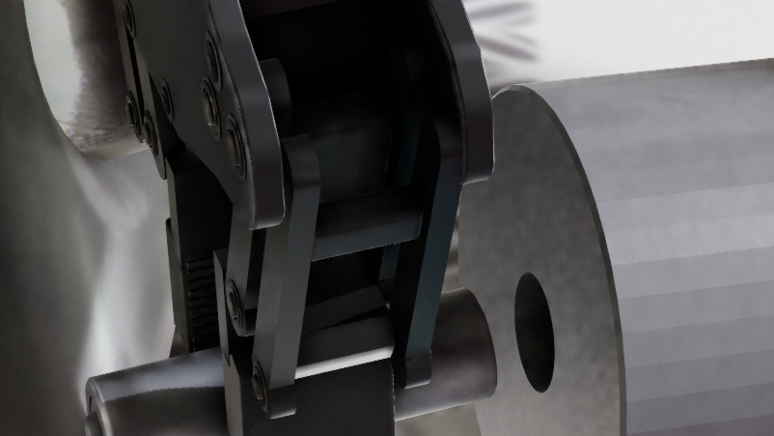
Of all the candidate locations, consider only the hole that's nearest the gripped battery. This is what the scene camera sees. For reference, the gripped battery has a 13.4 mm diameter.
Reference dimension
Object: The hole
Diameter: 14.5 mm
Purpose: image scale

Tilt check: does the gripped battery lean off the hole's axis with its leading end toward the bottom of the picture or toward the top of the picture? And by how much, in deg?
6° up
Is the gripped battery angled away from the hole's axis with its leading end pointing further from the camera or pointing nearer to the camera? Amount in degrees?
3° nearer
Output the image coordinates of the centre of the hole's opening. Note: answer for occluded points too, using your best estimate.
[534, 332]
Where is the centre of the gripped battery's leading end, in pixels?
[480, 341]
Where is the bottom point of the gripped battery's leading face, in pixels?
[493, 396]
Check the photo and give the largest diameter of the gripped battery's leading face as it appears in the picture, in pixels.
113
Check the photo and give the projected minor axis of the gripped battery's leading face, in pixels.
28
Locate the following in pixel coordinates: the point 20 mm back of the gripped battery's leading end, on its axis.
[320, 380]
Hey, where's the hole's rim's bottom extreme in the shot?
[541, 393]
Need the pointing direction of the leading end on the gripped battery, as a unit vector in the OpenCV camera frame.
[0.94, -0.21, 0.28]
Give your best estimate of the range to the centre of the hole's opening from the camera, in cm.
45.4 cm
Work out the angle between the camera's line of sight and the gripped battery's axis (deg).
76
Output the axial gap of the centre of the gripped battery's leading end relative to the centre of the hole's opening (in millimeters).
7
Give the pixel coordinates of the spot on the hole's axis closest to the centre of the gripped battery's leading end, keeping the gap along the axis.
[479, 339]
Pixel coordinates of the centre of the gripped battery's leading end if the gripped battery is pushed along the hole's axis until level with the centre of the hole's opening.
[535, 334]
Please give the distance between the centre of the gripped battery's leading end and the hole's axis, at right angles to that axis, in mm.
0
